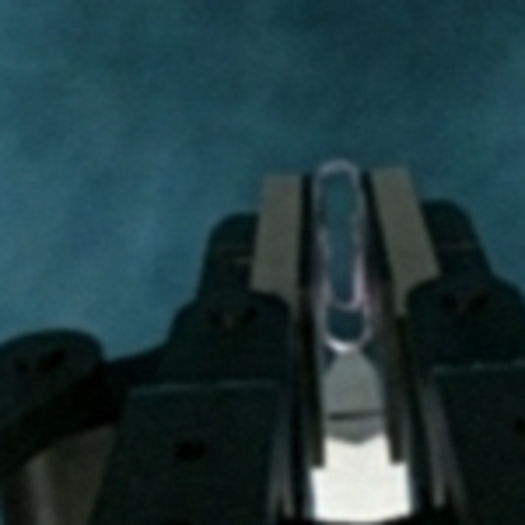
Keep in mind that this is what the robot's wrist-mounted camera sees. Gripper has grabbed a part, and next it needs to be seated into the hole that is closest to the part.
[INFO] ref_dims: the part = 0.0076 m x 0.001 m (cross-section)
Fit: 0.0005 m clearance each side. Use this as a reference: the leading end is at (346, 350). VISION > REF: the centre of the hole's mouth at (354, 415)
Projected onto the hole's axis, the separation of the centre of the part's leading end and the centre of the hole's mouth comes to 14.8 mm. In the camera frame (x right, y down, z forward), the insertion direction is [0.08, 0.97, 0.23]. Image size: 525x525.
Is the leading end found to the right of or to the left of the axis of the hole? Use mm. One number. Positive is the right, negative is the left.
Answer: -0.4
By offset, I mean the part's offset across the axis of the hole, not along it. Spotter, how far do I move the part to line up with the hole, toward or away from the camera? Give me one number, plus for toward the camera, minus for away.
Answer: -6.7 mm
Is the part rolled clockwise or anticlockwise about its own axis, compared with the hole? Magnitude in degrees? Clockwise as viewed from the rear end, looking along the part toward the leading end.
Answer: Can't tell exactly from this view: somewhere between 28° clockwise and 2° anticlockwise. I'd look again from closer, or from another side.
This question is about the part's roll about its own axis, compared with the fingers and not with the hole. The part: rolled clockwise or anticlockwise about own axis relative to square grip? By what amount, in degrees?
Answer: Hard to tell from this view: probably between 23° clockwise and 6° anticlockwise. I'd look again from closer, or from another side.
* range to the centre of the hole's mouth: 18.4 cm
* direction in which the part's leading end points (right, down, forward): [0.06, 0.97, 0.24]
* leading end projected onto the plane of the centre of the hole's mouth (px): (354, 441)
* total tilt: 1°
